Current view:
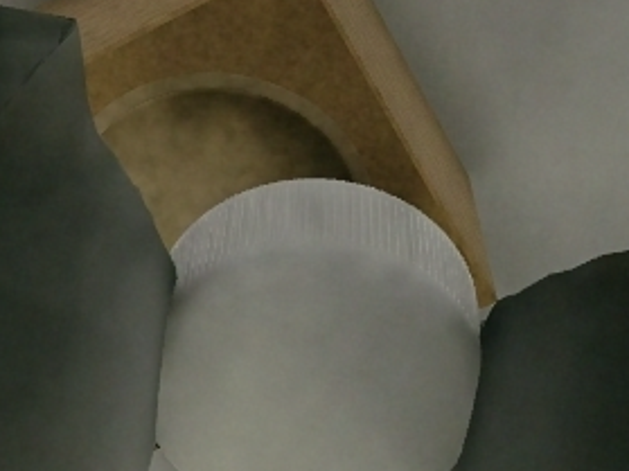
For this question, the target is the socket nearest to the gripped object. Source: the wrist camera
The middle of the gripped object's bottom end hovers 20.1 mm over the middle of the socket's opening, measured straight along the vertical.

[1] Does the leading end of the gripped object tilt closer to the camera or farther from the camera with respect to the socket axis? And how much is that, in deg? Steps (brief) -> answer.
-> Leading end at (315, 319)
10 mm back along its center line: (313, 391)
If it were straight, that would be at (315, 391)
The difference has a component of 0.4 px closer to the camera
At about 9.84 px/mm, that's 0.4 / 9.84 = 0.0 mm
Its rear end leans asin(0.0 / 10) = 0° that way
=> 0°

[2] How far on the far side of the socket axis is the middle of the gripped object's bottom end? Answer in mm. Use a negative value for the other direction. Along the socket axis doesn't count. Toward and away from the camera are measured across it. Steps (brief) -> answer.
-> Leading end at (315, 319), socket at (216, 217)
Gap along the axis ≈ 20.1 mm
Pushed straight in, it lands at (314, 203)
Its miss has a component of 19.9 px closer to the camera
Scale that way ≈ 8.48 px/mm
Offset = 19.9 / 8.48 = 2.3 mm
=> -2.3
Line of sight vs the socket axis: 31°
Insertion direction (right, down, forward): [-0.02, -0.50, 0.87]
